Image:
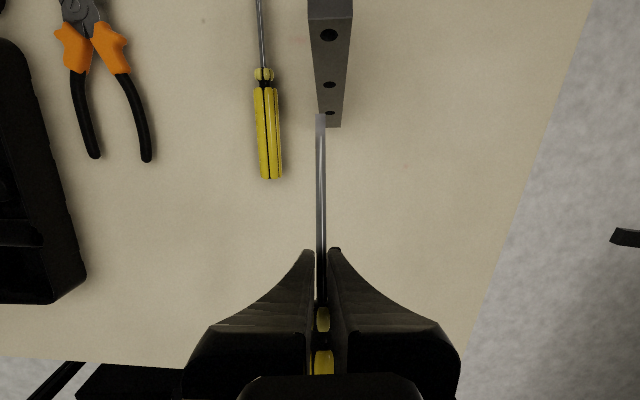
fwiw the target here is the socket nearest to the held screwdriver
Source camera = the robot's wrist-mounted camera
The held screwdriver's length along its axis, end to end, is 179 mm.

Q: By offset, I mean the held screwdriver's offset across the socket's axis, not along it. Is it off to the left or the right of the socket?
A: left

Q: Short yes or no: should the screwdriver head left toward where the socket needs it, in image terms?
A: No

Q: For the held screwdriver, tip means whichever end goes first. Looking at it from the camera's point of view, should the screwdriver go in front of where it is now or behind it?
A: behind
